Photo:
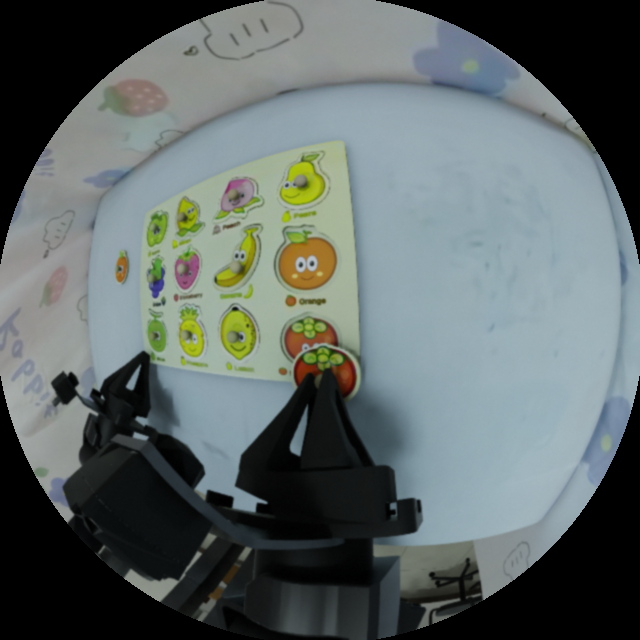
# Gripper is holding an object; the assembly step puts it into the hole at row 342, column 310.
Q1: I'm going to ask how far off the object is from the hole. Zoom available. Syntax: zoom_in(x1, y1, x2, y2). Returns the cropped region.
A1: zoom_in(240, 280, 400, 440)
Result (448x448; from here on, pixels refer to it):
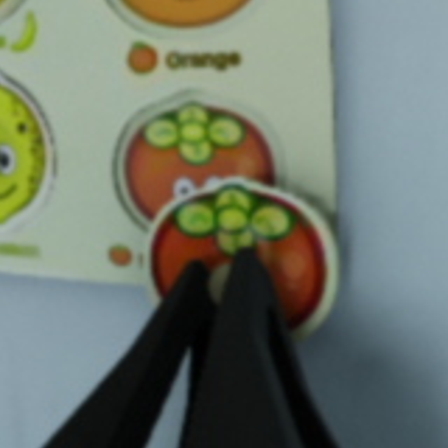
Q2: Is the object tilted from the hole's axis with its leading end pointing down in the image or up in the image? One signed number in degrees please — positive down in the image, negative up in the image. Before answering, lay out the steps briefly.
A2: Leading end at [238, 266]
10 mm back along its center line: [226, 274]
If it were straight, that would be at [229, 278]
The difference has a component of 4.0 px up in the image
At about 3.73 px/mm, that's 4.0 / 3.73 = 1.1 mm
Its rear end leans asin(1.1 / 10) = 6° that way, so its leading end points down in the image
Final answer: +6
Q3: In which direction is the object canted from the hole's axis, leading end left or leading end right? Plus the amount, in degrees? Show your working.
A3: Leading end at [238, 266]
10 mm back along its center line: [226, 274]
If it were straight, that would be at [229, 278]
The difference has a component of 3.1 px left
At about 3.9 px/mm, that's 3.1 / 3.9 = 0.8 mm
Its rear end leans asin(0.8 / 10) = 5° that way, so its leading end points right
Final answer: Right, 5°
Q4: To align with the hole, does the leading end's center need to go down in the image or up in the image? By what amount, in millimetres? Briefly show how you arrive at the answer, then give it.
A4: Leading end at [238, 266], hole at [196, 173]
Gap along the axis ≈ 21.3 mm
Pushed straight in, it lands at [255, 243]
Its miss has a component of 66.2 px down in the image
Scale that way ≈ 3.26 px/mm
Offset = 66.2 / 3.26 = 20.3 mm
Final answer: Up, 20.3 mm
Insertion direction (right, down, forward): [0.26, -0.08, 0.96]
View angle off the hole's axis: 20°
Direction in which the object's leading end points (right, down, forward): [0.33, 0.03, 0.94]
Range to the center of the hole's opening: 18.7 cm
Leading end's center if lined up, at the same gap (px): [172, 187]
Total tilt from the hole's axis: 8°
